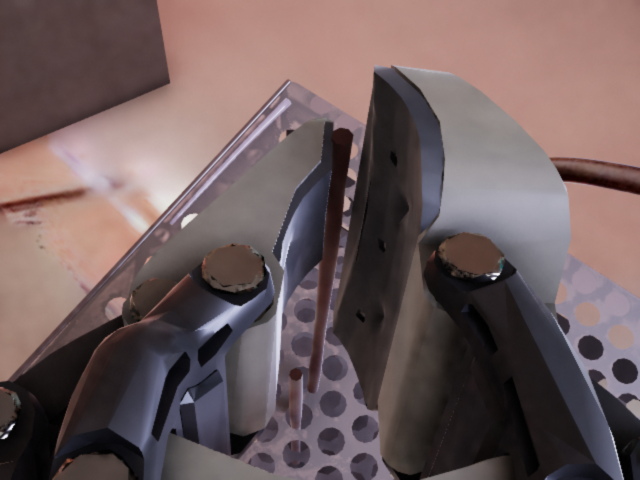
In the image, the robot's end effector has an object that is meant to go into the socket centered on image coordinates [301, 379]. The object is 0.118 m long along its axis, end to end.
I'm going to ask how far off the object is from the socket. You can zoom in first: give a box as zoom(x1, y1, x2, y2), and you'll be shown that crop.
zoom(240, 320, 350, 430)
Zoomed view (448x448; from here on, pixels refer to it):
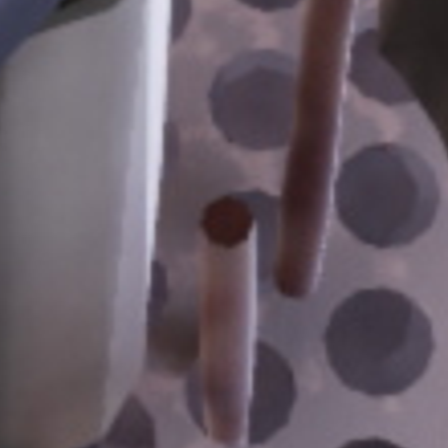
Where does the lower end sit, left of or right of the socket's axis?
Right
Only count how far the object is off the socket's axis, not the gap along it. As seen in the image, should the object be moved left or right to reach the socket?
Left
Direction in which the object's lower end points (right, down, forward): [-0.05, 0.51, 0.86]
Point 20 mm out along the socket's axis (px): (254, 170)
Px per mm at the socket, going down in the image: 13.4
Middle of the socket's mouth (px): (252, 243)
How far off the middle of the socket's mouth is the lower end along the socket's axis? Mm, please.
Unclear from nearly end-on: about 0 to 17 mm. A side view would help.
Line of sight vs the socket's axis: 14°
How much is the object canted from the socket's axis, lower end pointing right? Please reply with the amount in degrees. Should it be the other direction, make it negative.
-1
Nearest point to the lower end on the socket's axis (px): (252, 232)
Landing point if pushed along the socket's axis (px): (295, 288)
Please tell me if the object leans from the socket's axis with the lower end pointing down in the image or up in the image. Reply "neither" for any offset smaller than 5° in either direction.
Down
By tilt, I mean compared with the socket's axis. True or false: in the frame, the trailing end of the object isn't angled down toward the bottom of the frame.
True
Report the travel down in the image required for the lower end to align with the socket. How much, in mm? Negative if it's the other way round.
-3.3
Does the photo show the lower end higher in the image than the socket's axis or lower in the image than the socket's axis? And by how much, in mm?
3.3 mm lower
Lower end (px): (296, 277)
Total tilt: 7°
